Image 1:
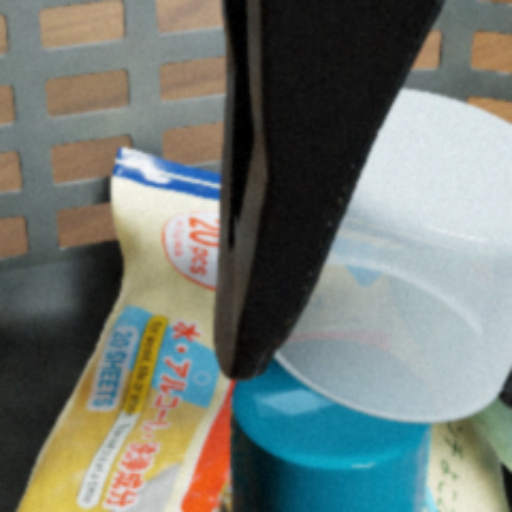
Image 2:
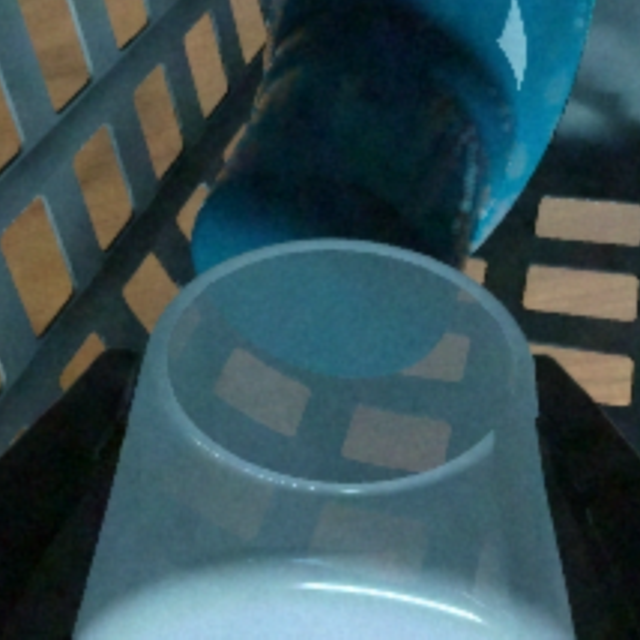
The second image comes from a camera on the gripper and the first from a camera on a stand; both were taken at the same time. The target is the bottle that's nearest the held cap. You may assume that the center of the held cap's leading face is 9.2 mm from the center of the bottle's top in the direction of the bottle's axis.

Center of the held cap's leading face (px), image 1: (376, 336)
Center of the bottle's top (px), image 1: (332, 394)
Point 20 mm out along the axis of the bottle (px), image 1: (338, 267)
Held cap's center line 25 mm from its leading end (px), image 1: (441, 170)
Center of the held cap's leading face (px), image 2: (339, 377)
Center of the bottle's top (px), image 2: (313, 287)
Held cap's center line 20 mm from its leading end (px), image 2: (327, 611)
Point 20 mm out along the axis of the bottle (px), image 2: (236, 466)
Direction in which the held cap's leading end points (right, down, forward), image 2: [0.06, -0.54, 0.84]
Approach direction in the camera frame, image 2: [0.30, -0.51, 0.81]
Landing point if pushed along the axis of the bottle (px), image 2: (367, 300)
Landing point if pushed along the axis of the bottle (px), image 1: (372, 392)
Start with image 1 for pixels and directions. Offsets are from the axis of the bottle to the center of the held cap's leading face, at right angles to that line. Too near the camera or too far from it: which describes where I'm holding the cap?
Too far from it.
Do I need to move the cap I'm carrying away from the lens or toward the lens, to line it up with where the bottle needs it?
I need to move it toward the lens.
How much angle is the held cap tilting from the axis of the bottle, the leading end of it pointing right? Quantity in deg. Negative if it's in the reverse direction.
-14.0
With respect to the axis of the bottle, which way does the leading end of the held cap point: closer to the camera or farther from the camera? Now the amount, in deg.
Closer, 2.2°
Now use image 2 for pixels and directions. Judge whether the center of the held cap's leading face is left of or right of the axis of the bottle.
Right
